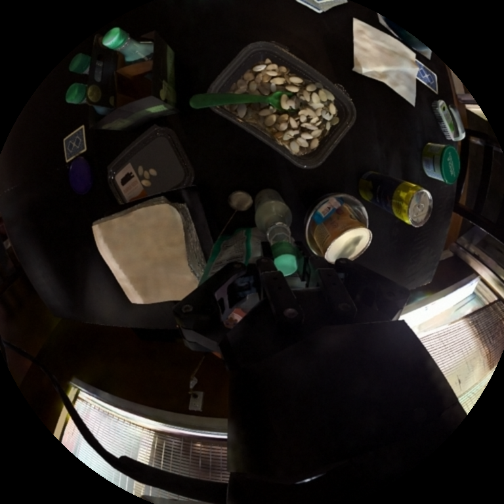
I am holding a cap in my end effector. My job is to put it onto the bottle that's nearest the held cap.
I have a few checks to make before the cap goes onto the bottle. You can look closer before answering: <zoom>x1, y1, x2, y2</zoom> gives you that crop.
<zoom>230, 190, 330, 290</zoom>
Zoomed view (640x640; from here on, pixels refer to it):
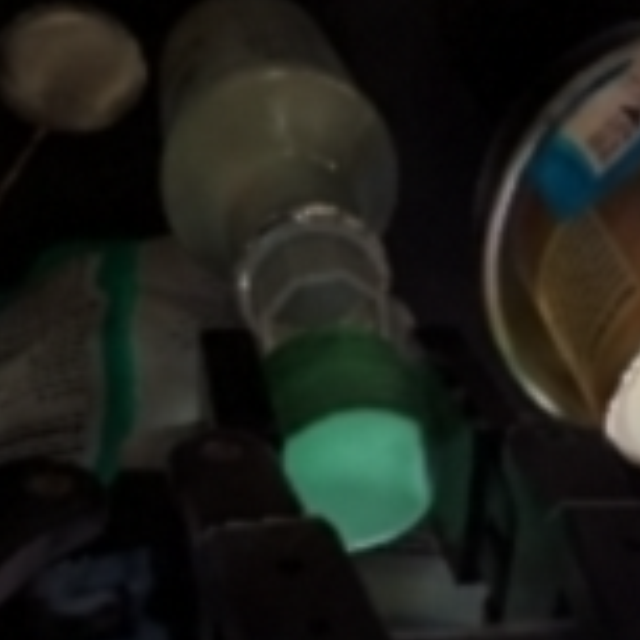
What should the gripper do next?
Swing the cap's tail end 5 degrees to the near side, pivoting on its leading end. Shift the cap 2.3 mm right and 2.8 mm to the near side. Then slide it straight on.
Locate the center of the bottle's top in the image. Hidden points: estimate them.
x=326, y=331
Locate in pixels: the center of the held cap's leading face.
x=329, y=399
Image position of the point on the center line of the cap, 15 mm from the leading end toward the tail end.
x=347, y=464
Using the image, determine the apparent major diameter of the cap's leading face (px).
174 px
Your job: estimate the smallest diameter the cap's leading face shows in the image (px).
142 px
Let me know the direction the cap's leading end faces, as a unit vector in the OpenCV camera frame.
[-0.03, -0.56, 0.83]
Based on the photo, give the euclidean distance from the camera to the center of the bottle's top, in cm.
18.1 cm
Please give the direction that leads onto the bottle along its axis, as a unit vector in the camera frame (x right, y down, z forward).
[0.00, -0.50, 0.87]
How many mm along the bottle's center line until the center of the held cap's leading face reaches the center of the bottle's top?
14.8 mm
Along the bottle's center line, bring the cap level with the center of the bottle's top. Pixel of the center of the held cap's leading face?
x=316, y=351
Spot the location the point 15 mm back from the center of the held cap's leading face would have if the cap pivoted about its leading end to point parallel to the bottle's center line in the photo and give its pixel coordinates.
x=345, y=456
